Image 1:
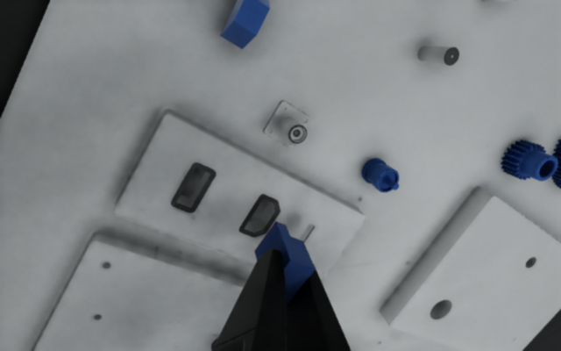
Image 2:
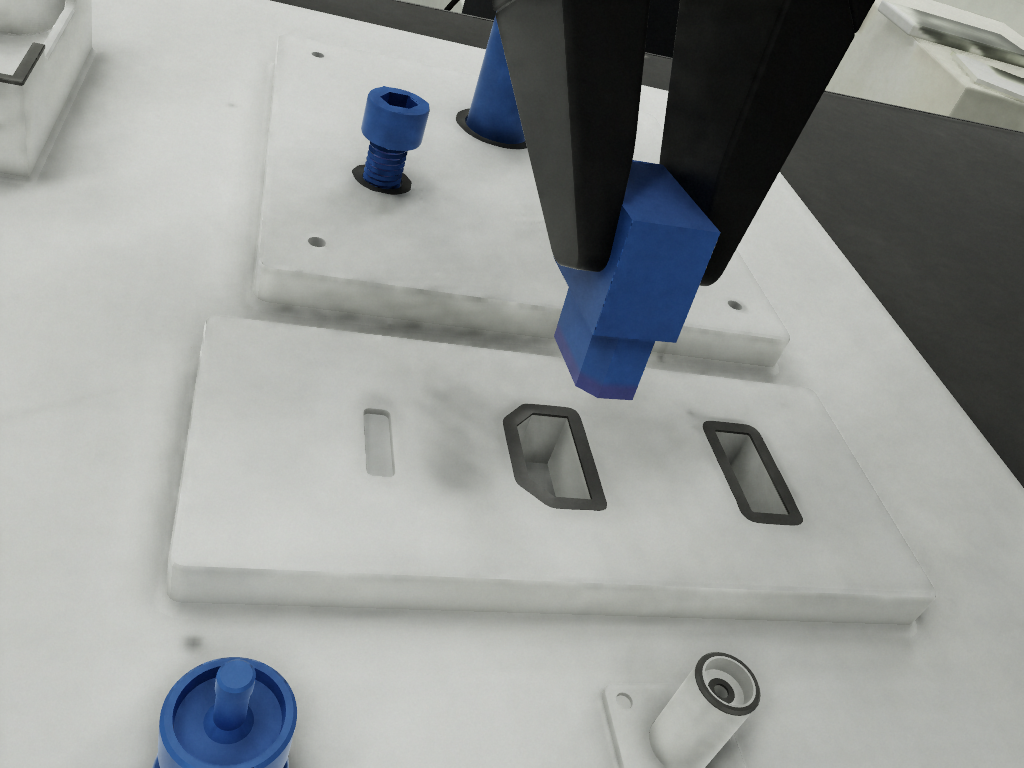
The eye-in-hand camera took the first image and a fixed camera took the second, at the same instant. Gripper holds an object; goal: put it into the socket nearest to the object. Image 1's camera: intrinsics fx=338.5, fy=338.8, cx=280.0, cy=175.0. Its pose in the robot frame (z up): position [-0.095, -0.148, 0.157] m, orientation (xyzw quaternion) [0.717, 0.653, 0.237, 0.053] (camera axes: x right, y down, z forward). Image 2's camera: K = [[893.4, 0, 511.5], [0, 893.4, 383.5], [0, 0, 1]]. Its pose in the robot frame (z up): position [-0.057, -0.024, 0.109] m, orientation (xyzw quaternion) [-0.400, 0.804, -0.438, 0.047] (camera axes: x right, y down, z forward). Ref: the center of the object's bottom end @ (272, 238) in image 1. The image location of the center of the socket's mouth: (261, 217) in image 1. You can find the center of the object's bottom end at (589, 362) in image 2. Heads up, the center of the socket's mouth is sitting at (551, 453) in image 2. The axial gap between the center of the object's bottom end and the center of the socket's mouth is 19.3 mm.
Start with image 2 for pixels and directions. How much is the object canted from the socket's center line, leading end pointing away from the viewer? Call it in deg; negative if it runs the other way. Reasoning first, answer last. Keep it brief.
Leading end at (589, 362)
20 mm back along its center line: (631, 240)
If it were straight, that would be at (639, 248)
The difference has a component of 5.4 px away from the viewer
At about 3.43 px/mm, that's 5.4 / 3.43 = 1.6 mm
Its tail end leans asin(1.6 / 20) = 5° that way, so its leading end points toward the viewer
=> -5
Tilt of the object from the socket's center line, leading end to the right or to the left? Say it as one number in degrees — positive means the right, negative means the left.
4
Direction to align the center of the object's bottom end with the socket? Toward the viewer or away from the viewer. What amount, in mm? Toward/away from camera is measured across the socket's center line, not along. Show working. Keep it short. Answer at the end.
Image 2: leading end at (589, 362), socket at (551, 453)
Image 1: leading end at (272, 238), socket at (261, 217)
Let g be the gap along the axis, d the offset away from image 2's camera, and s the offset to the right in image 2
s ≈ -0.2 mm
In image 2 it looks 14.3 mm out along the axis: 0.76 g + 0.65 d = 14.3
In image 1 it looks 0.4 mm across the axis (right is positive): -0.98 d - 0.17 s = 0.4
Solving: g = 19.1 mm, d = -0.4 mm
=> 0.4 mm away
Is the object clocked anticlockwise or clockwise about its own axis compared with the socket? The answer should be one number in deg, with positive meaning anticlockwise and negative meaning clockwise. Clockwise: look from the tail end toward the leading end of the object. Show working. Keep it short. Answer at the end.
Across its leading end, its midline runs from (563, 360) to (614, 364)
Matched to the socket, that would run from (563, 360) to (614, 364)
So it's rolled about 0°
=> 0
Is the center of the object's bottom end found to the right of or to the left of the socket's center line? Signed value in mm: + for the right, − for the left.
-0.2
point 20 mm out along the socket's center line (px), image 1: (271, 239)
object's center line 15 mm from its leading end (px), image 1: (280, 262)
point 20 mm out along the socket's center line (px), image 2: (593, 358)
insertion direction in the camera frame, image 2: [-0.28, 0.74, 0.61]
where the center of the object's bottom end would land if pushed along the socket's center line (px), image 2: (549, 454)
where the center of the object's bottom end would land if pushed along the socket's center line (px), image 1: (262, 217)
